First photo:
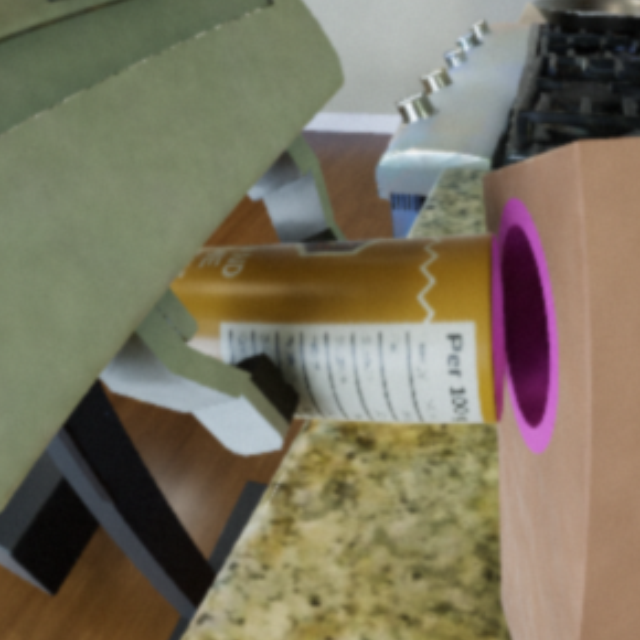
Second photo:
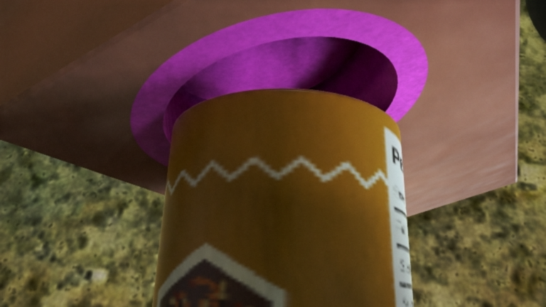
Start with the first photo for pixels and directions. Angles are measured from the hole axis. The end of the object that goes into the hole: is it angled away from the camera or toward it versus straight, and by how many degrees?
Toward the camera, 13°
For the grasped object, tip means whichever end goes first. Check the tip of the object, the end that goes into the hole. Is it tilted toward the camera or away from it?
Toward the camera
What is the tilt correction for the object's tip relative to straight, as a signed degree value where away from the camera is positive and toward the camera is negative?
+13°
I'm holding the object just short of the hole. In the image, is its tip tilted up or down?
Down
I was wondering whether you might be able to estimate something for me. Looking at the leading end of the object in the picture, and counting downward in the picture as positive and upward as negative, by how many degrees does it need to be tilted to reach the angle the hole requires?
-4°
